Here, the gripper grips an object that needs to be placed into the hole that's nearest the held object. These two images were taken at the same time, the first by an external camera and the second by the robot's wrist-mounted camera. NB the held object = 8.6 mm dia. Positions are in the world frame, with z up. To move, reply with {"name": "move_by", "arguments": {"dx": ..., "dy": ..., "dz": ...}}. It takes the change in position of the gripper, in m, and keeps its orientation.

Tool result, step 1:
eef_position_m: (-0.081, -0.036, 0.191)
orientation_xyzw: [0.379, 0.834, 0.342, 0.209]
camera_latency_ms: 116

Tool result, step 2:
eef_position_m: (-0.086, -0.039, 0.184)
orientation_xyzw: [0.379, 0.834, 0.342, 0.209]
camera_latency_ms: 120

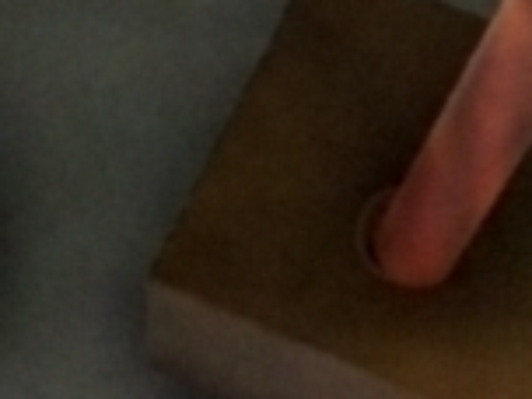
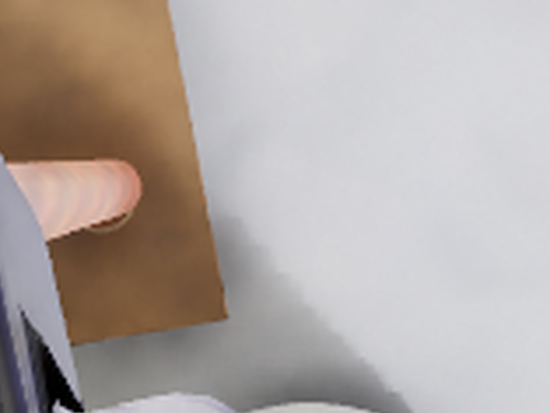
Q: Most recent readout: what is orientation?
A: [0.379, 0.834, 0.342, 0.209]
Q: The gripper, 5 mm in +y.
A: {"name": "move_by", "arguments": {"dx": 0.000, "dy": 0.005, "dz": 0.000}}
